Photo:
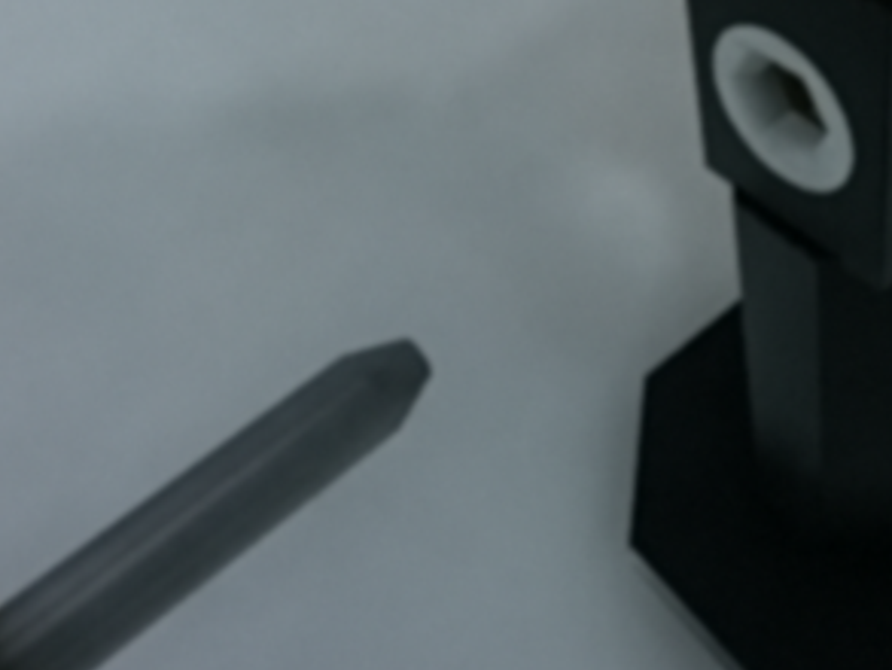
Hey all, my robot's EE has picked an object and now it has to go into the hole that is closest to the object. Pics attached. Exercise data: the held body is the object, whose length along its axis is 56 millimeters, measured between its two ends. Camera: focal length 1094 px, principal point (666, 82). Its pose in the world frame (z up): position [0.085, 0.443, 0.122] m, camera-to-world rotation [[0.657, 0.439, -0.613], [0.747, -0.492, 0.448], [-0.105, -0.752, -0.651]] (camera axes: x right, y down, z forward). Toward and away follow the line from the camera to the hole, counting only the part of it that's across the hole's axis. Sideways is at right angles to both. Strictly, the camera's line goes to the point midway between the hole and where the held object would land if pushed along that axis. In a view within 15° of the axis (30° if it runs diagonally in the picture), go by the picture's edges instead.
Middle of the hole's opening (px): (779, 109)
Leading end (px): (420, 353)
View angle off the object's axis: 82 degrees
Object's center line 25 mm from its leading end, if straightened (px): (45, 620)
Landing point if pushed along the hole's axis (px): (741, 125)
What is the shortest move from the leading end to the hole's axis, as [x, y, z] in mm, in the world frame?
[4.4, 0.0, 4.4]
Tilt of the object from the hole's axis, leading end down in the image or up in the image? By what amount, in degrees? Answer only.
Up, 2 degrees
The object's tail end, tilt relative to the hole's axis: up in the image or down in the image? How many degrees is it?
Down, 2 degrees
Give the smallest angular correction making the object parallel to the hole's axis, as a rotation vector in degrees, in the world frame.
[-2, 0, -1]
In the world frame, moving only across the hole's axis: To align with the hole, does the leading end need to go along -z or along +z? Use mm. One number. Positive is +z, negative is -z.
4.4
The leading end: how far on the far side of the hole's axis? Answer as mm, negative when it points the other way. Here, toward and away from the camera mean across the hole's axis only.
6.2
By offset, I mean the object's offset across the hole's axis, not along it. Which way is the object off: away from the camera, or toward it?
away
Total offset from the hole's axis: 6.2 mm
